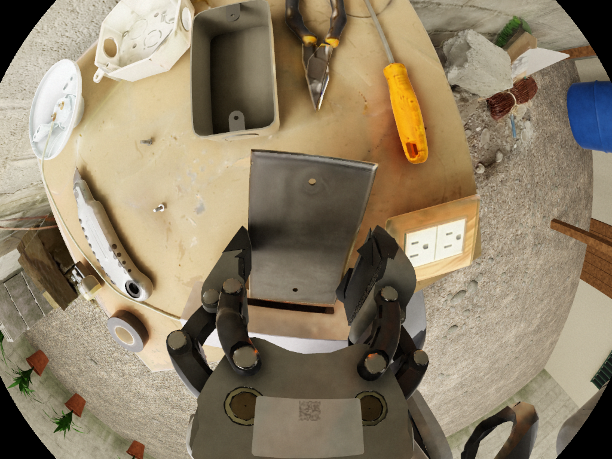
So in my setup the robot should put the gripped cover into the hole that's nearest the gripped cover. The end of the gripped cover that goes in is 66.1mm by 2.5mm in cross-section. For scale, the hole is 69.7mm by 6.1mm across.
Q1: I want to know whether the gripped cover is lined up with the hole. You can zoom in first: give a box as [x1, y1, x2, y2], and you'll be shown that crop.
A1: [200, 100, 420, 320]
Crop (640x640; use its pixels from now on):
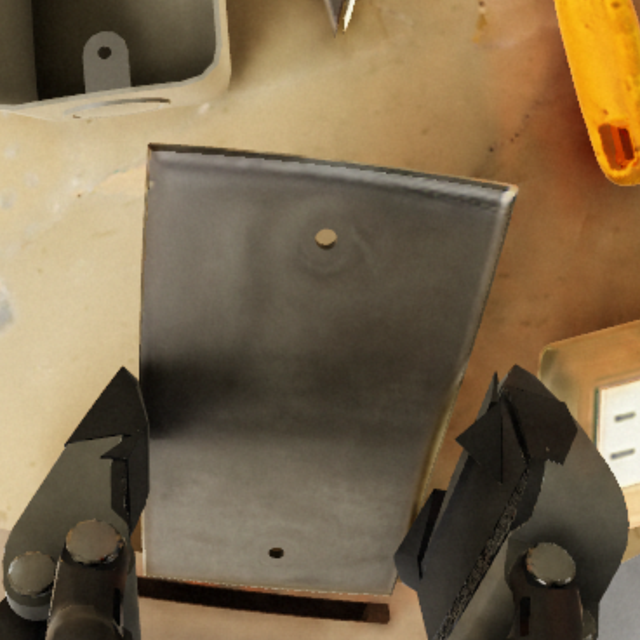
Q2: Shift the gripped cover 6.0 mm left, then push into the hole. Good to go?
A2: Not yet. Tilt the gripped cover's rear end 2.1 deg right, pivoting on its leading end. Then make that move, and guide it straight in.
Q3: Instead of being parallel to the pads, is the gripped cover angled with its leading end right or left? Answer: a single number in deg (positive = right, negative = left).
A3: -0.6
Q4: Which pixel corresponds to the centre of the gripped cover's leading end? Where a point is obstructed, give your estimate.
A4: [268, 586]
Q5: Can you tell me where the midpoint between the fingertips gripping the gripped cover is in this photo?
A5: [294, 412]
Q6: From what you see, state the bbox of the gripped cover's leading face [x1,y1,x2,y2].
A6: [143, 569, 390, 598]
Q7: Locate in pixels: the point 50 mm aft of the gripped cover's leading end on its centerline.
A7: [294, 437]
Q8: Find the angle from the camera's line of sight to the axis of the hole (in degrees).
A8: 37.3 deg
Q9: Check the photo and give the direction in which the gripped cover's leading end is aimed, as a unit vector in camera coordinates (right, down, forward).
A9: [-0.15, 0.84, 0.53]
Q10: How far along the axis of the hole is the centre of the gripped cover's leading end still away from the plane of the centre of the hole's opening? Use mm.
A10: 8.6 mm
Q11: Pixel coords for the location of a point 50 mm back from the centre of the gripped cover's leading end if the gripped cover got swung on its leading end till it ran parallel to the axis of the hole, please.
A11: [302, 442]
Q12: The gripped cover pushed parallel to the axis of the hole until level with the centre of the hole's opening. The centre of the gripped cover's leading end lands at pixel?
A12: [264, 605]
